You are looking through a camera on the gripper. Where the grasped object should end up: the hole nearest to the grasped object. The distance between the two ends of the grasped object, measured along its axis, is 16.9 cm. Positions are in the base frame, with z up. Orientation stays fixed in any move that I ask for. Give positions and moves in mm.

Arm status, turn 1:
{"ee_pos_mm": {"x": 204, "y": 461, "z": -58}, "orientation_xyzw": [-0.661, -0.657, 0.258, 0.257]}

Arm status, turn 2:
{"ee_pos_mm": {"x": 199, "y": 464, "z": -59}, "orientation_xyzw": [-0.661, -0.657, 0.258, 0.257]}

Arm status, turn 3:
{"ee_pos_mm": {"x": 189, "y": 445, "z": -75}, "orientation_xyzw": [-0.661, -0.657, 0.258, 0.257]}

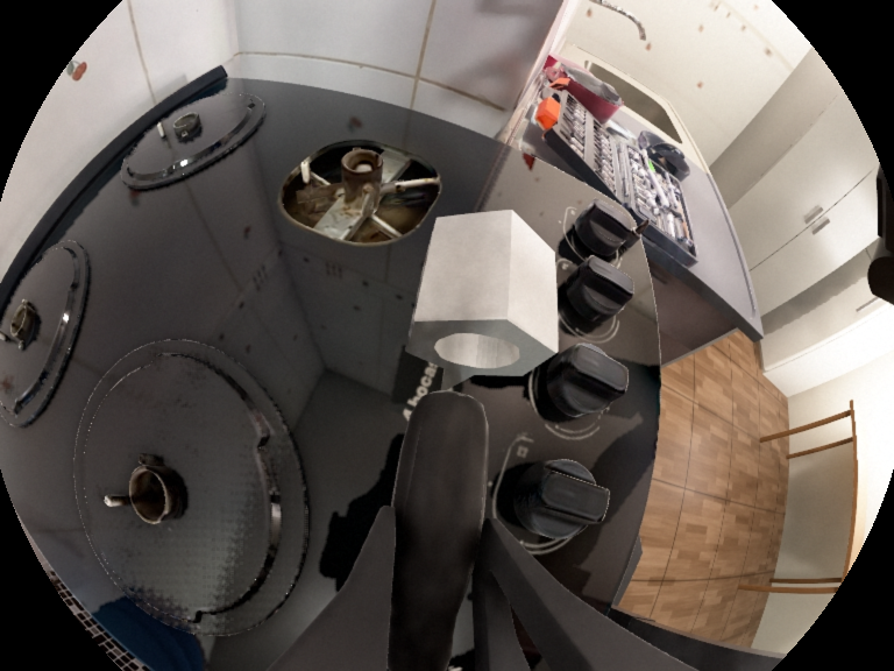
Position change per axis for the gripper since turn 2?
{"x": -10, "y": -19, "z": -16}
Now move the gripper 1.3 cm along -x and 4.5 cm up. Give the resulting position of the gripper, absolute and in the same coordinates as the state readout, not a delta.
{"x": 176, "y": 445, "z": -30}
